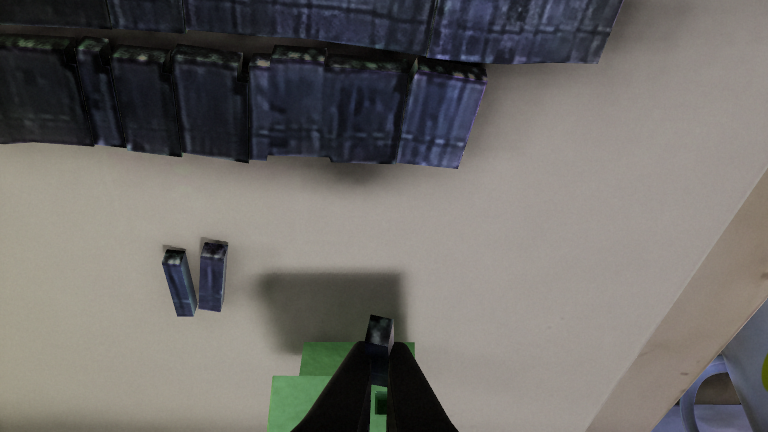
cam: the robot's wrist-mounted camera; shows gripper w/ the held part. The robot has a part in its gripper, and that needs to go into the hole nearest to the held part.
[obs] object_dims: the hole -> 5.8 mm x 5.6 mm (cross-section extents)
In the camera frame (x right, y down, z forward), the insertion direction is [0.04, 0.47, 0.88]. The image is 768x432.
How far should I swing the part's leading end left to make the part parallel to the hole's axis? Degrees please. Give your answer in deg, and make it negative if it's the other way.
1

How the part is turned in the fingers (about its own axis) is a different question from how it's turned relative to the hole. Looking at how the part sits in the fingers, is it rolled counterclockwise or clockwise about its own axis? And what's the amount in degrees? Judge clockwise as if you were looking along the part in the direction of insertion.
clockwise, 10 degrees

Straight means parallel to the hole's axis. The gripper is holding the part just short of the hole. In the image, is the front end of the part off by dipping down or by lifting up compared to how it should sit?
down
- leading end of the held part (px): [380, 373]
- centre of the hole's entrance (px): [386, 402]
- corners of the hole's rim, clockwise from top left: [375, 390], [398, 391], [398, 414], [374, 414]
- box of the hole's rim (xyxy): [374, 390, 398, 414]
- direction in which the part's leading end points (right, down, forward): [0.06, 0.55, 0.83]

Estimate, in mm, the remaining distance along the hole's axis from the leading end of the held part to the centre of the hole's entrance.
Hard to tell from nearly end-on: about 25 to 41 mm. A side view would settle it.
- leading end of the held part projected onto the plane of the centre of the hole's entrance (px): [385, 401]
